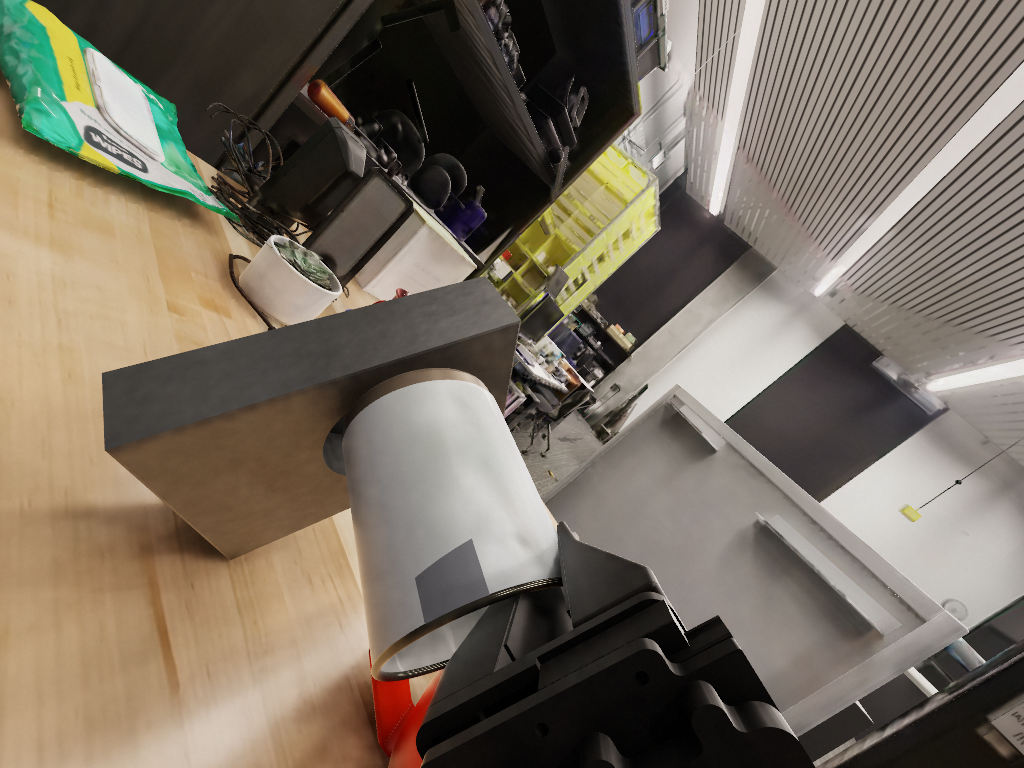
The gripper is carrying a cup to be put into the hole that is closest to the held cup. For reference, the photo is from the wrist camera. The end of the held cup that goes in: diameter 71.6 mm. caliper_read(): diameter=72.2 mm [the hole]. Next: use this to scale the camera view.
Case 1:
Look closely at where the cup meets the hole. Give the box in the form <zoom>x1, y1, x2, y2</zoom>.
<zoom>190, 270, 630, 710</zoom>
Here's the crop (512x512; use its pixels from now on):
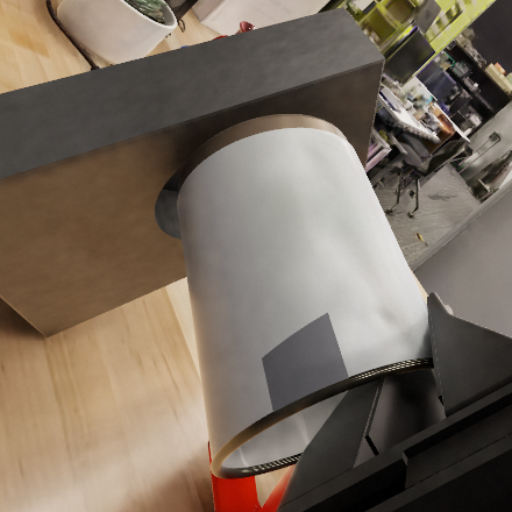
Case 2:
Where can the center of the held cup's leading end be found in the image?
[267, 170]
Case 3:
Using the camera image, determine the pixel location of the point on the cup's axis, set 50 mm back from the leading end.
[300, 281]
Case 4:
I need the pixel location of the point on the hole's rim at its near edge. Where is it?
[215, 143]
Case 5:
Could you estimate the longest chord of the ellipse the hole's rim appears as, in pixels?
174 px
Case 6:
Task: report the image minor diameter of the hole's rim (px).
90 px
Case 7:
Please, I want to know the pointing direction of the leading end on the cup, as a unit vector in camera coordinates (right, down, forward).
[-0.36, -0.72, 0.60]
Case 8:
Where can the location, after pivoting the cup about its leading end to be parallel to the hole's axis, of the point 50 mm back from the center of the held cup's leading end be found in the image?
[323, 274]
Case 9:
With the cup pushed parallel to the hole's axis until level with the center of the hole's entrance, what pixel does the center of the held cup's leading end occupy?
[258, 154]
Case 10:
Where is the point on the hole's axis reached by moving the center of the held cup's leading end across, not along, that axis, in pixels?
[249, 204]
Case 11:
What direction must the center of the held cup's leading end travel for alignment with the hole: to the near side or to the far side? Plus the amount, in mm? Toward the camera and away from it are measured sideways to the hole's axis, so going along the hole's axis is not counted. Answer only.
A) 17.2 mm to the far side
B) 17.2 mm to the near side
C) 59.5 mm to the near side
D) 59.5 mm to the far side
A
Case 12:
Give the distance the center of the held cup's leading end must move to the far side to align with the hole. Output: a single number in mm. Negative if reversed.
+17.2
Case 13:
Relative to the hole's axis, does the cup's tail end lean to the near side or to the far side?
near side
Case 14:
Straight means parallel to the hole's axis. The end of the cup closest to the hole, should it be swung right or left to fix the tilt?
It should be swung left.
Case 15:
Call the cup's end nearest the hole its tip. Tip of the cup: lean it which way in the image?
Left
